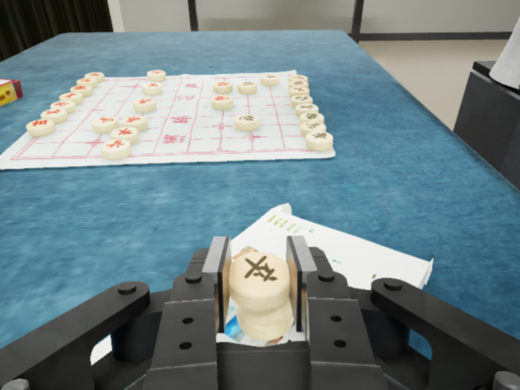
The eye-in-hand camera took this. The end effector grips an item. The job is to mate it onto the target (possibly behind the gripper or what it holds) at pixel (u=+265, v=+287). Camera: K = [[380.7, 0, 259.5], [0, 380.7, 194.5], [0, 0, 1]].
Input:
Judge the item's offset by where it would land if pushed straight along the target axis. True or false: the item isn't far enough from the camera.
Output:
True
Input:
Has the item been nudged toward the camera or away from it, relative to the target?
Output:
Toward it
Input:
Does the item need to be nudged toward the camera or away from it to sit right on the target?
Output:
Away from it
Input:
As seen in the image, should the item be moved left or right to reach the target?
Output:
Right
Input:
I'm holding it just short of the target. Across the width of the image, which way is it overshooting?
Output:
To the left.
